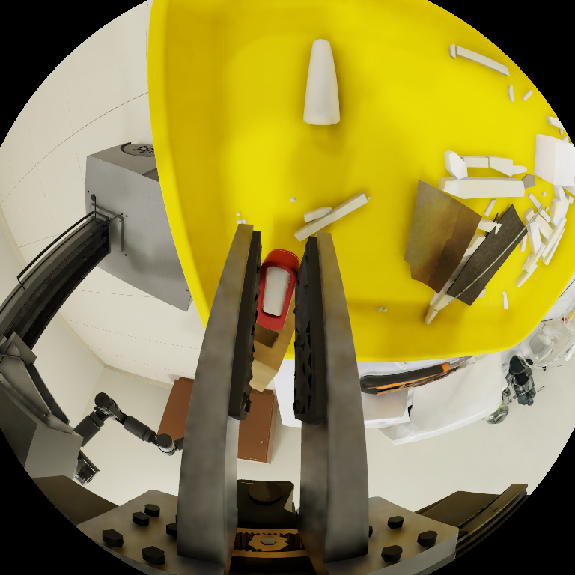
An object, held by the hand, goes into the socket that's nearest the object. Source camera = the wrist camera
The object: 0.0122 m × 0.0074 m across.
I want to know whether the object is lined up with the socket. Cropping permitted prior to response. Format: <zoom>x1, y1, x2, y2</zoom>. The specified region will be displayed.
<zoom>220, 210, 380, 370</zoom>
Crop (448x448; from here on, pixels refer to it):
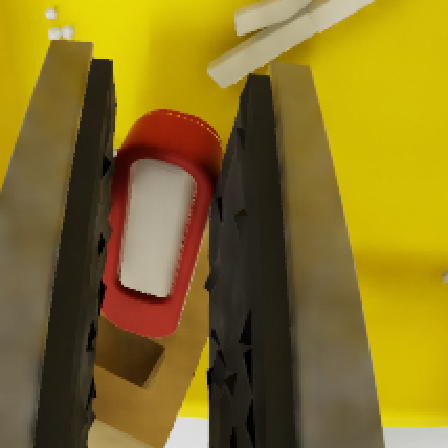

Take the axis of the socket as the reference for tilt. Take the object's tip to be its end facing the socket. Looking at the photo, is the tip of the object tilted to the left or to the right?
To the right.

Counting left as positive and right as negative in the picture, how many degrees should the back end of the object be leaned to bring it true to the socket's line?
-9°

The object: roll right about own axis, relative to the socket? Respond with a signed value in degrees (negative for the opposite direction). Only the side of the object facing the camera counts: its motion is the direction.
+6

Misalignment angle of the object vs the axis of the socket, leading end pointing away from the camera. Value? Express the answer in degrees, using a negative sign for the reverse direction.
+8

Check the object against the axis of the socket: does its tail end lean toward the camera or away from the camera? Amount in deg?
Toward, 8°

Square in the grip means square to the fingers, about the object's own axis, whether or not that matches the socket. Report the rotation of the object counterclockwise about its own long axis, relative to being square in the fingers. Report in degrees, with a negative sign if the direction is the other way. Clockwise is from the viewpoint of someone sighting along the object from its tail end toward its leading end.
-14

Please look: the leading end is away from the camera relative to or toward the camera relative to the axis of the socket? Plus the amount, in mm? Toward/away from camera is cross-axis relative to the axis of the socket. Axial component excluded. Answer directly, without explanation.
Toward, 2 mm

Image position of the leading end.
(141, 315)

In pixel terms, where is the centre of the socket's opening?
(121, 350)

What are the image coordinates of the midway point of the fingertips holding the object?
(169, 142)

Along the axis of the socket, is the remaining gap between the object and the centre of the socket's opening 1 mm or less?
No

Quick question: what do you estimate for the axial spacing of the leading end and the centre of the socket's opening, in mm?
14 mm

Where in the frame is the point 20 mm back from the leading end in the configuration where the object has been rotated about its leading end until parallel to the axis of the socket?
(184, 230)

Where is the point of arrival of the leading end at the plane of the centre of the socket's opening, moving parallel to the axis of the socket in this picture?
(119, 360)
